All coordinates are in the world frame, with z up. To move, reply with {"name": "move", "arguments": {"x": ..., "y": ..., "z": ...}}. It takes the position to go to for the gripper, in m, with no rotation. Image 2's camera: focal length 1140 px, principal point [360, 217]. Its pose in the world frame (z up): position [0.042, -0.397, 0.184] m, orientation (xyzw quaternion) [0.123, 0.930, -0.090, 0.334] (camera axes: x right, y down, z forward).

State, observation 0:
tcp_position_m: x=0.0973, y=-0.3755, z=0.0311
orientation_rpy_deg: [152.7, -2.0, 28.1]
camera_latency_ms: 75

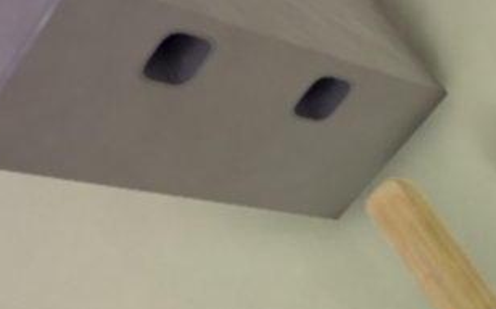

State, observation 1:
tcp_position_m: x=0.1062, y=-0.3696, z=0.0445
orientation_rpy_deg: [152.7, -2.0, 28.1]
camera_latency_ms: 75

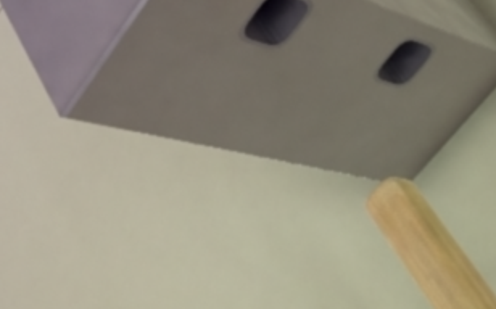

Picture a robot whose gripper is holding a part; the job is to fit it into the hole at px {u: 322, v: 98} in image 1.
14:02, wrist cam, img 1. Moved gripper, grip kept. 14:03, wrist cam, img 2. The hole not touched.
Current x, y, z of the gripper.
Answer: x=0.1062, y=-0.3696, z=0.0445
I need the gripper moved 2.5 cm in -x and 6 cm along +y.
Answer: {"name": "move", "arguments": {"x": 0.0812, "y": -0.3096, "z": 0.0445}}
